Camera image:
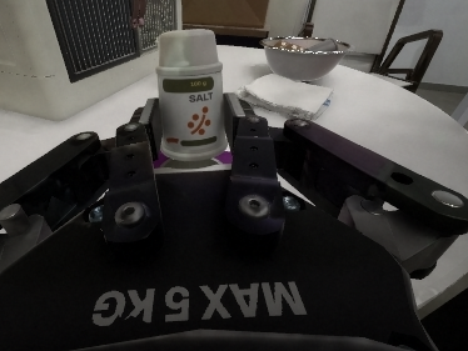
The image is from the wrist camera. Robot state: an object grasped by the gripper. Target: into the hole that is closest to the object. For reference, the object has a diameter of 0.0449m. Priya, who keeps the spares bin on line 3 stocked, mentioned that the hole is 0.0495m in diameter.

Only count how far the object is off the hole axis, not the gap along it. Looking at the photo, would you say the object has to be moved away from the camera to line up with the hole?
Yes

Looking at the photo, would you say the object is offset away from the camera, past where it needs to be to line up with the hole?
No

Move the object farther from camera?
Yes

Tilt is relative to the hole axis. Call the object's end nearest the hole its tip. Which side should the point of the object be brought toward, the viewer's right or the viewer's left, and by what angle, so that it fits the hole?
The viewer's left, 4°

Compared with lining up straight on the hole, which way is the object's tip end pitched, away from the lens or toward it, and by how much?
Toward the lens, 9°

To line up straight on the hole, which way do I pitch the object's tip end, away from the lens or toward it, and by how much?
Away from the lens, 9°

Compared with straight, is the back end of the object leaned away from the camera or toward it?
Away from the camera
